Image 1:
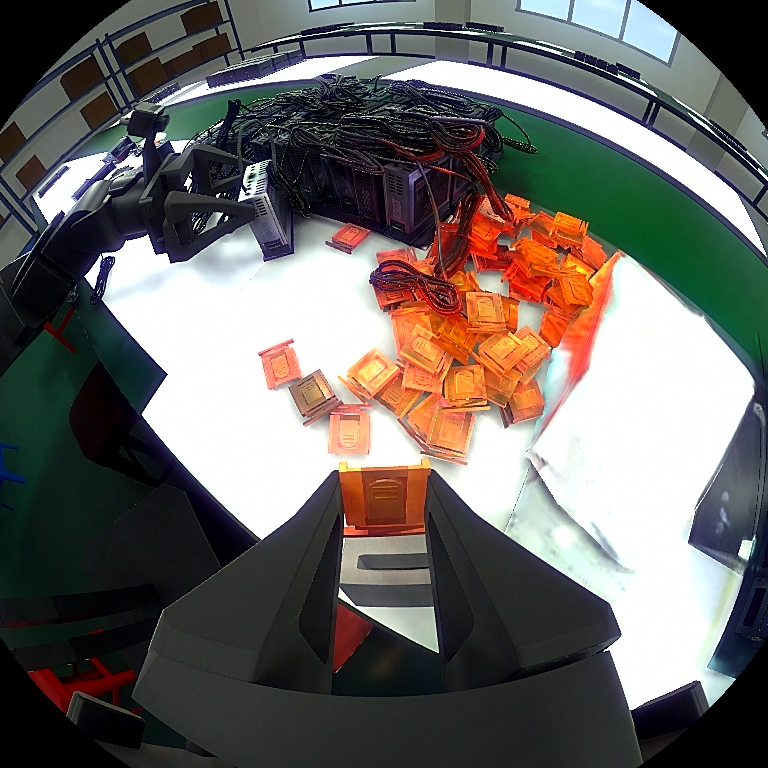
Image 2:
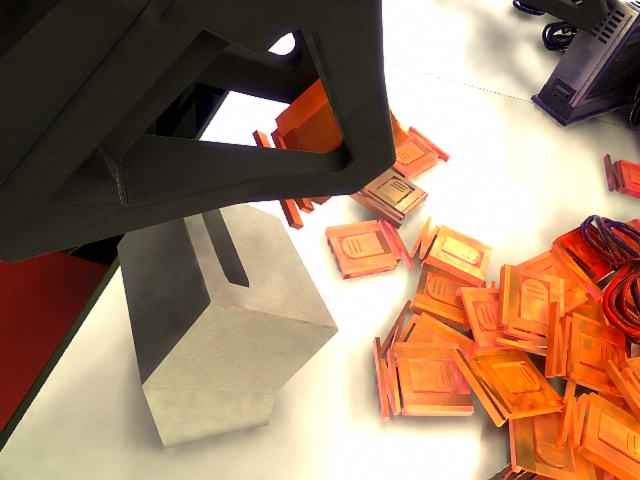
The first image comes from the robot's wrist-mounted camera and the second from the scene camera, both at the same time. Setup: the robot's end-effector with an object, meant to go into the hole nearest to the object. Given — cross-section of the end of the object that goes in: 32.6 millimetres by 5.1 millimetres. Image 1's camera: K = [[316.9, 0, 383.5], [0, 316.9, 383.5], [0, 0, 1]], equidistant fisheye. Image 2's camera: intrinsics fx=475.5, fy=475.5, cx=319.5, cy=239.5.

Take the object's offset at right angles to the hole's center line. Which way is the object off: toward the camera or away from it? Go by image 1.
Away from the camera, 1.5 mm.
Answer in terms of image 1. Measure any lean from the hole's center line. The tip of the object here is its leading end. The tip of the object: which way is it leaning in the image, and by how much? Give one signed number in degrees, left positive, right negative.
12°
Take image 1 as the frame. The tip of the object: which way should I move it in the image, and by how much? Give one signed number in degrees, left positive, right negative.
-12°
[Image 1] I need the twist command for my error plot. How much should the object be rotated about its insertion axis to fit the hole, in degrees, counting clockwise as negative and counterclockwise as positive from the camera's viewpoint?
-8°
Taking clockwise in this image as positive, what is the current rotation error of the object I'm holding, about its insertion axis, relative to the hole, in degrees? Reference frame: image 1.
-8°
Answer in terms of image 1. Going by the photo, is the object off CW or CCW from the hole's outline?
It's off 8° CCW.
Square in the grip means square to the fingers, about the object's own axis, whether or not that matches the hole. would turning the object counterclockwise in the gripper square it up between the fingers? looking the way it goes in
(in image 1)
no
